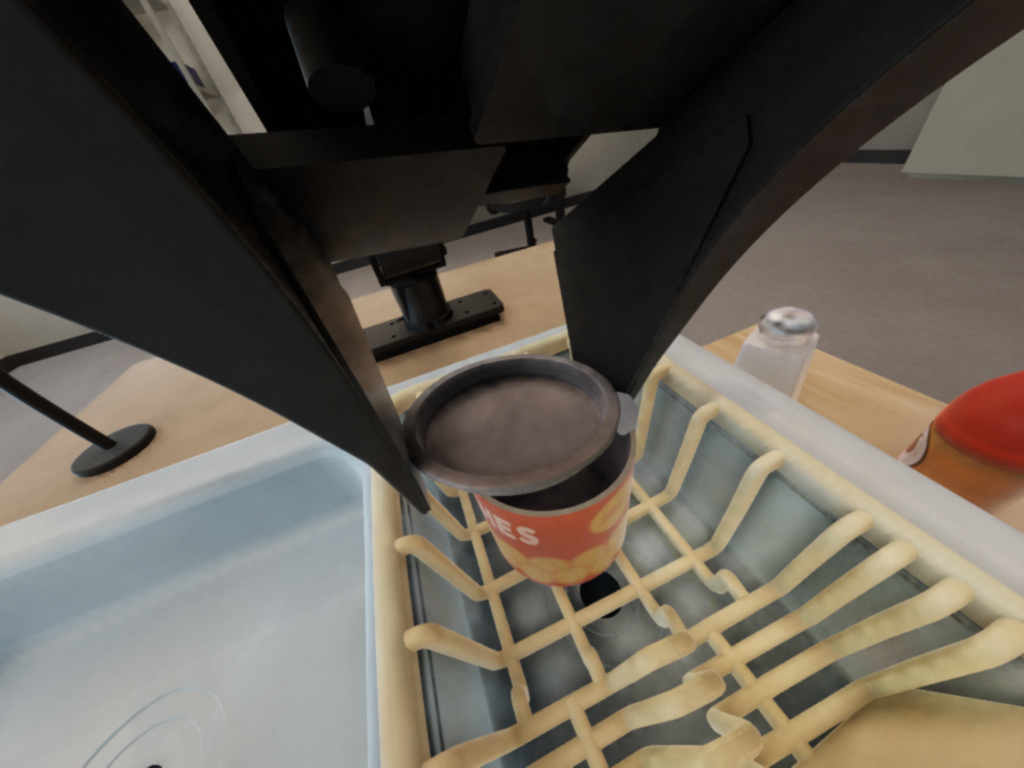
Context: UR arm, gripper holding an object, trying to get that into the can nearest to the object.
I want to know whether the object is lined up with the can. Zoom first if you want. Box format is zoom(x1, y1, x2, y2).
zoom(300, 210, 760, 670)
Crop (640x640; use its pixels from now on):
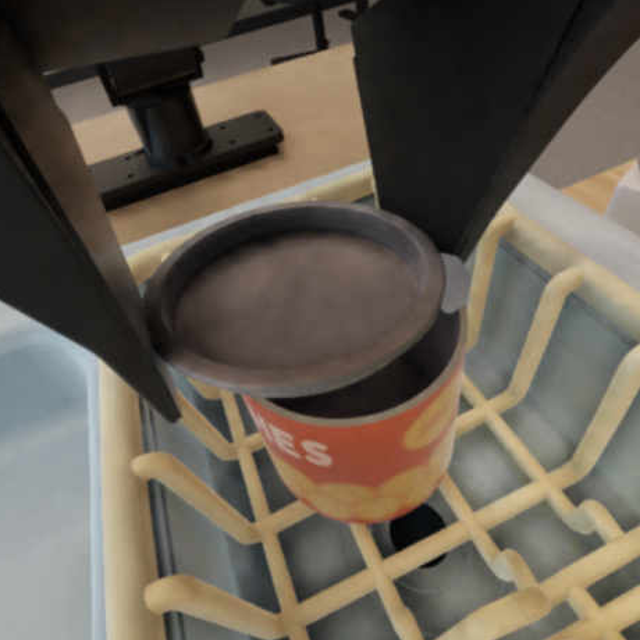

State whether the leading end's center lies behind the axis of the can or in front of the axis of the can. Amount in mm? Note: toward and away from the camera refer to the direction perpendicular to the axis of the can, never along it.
In front, 4 mm

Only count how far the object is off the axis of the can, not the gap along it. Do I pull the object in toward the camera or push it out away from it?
Push it out away from the camera, 4 mm.

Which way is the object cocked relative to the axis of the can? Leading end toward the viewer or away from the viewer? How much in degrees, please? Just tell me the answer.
Toward, 7.1°

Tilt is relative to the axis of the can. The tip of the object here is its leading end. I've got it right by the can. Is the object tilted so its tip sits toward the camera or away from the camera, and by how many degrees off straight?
Tip toward the camera, 7.1°

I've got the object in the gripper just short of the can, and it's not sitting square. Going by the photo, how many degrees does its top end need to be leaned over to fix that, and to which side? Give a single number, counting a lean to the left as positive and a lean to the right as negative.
3.2°
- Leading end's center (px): (295, 297)
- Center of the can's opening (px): (340, 313)
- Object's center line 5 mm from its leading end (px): (292, 280)
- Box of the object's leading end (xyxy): [171, 232, 423, 398]
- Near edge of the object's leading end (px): (310, 397)
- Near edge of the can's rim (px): (366, 419)
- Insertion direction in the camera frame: [0.17, 0.76, 0.63]

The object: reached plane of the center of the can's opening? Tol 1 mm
No
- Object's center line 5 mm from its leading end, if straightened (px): (291, 282)
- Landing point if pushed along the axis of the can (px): (304, 333)
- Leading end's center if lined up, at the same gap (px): (333, 277)
